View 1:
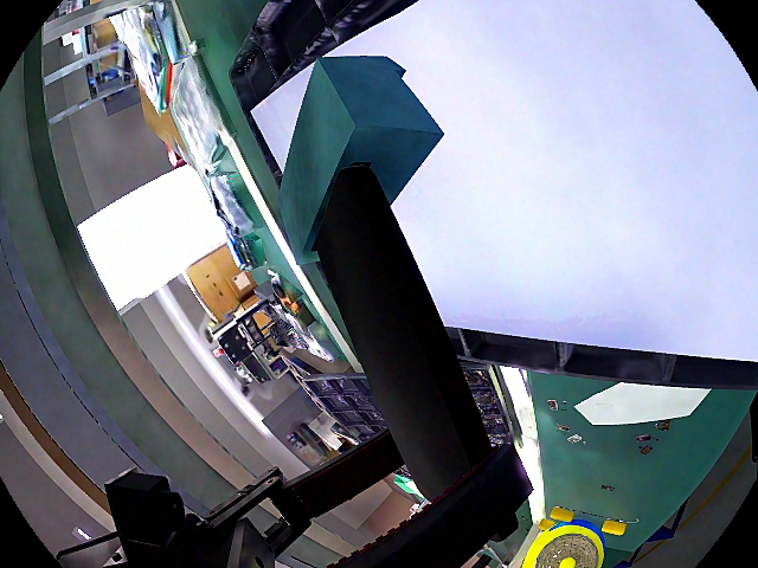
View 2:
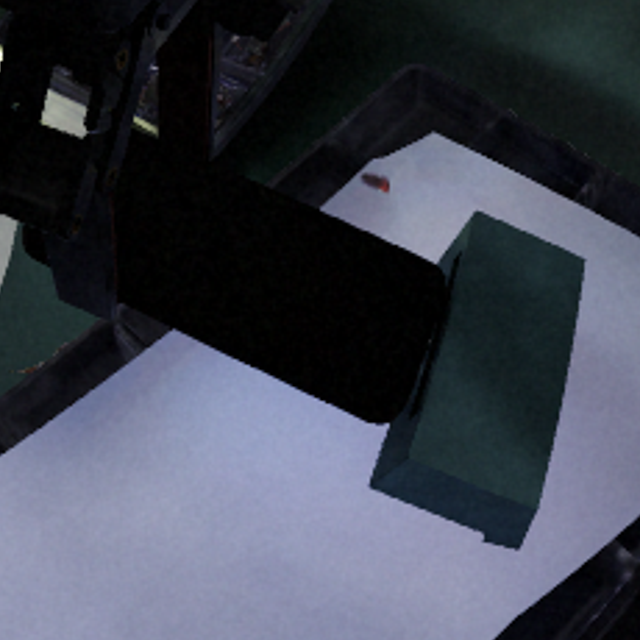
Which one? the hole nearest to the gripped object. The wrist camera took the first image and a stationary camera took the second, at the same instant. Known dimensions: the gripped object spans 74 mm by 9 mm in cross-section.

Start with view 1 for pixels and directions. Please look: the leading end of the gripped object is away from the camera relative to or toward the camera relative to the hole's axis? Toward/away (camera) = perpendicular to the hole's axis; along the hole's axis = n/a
toward
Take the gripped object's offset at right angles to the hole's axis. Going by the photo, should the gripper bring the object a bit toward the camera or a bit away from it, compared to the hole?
A bit away from the camera, 13.3 mm.
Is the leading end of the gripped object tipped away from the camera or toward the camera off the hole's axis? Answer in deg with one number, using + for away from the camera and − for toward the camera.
-5
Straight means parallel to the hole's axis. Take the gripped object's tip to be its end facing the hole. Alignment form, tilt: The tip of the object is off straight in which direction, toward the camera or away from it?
The tip is off straight by 5° toward the camera.
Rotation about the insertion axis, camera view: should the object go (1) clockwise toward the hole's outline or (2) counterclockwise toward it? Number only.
1
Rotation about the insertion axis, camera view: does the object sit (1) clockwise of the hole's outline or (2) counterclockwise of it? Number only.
2
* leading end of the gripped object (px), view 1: (333, 208)
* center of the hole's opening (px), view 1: (334, 214)
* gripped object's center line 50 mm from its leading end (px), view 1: (374, 311)
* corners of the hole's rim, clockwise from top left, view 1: (350, 162), (371, 162), (325, 249), (310, 252)
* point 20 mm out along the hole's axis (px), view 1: (348, 248)
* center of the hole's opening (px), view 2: (437, 331)
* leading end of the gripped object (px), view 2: (426, 347)
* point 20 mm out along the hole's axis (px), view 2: (391, 312)
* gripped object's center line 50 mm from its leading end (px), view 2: (307, 291)
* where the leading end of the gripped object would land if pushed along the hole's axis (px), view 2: (436, 351)
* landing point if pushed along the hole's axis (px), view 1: (330, 201)
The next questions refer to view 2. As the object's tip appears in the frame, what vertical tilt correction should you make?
Tip tilted up
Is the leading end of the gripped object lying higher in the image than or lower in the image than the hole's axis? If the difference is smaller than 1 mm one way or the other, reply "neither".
lower
